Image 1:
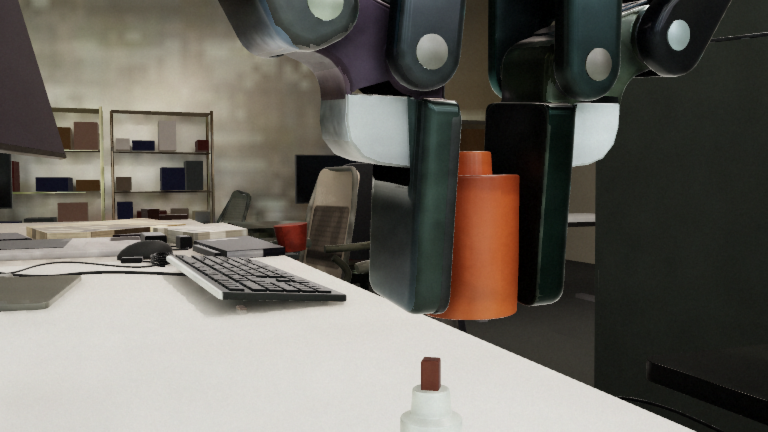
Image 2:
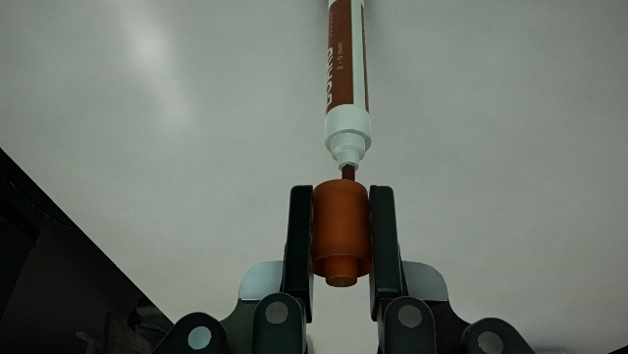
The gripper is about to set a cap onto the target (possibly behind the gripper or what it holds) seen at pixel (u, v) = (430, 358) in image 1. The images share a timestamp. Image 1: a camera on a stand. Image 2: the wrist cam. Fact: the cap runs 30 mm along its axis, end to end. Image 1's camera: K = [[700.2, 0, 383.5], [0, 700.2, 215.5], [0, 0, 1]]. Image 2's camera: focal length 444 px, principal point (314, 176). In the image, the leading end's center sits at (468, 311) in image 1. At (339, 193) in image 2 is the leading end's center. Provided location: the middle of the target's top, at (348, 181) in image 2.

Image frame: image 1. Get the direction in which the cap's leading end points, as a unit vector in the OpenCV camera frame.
[0.02, 1.00, 0.05]
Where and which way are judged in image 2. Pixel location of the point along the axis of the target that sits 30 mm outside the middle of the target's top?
(349, 259)
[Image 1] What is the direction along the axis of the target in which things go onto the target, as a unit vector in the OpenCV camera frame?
[0.01, 1.00, 0.04]
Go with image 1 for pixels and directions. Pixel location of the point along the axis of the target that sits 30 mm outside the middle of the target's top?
(430, 210)
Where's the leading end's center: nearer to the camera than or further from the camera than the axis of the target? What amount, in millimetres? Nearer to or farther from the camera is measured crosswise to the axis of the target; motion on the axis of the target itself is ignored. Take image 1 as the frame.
Nearer, 7 mm
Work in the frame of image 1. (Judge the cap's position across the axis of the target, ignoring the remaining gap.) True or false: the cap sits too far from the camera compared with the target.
False
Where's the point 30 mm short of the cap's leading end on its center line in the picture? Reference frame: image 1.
(466, 153)
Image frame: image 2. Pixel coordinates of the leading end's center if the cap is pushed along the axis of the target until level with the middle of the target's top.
(339, 165)
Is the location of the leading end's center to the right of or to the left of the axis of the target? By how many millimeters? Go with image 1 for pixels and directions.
Right, 7 mm
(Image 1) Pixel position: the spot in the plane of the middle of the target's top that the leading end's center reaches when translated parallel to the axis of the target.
(468, 368)
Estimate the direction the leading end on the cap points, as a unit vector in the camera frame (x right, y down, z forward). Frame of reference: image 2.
[0.02, -0.84, 0.55]
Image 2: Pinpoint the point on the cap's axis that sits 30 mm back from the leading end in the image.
(341, 281)
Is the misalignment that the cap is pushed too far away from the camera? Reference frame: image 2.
No
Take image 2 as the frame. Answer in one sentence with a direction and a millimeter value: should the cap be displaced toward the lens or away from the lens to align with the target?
It should be displaced 10 mm away from the lens.
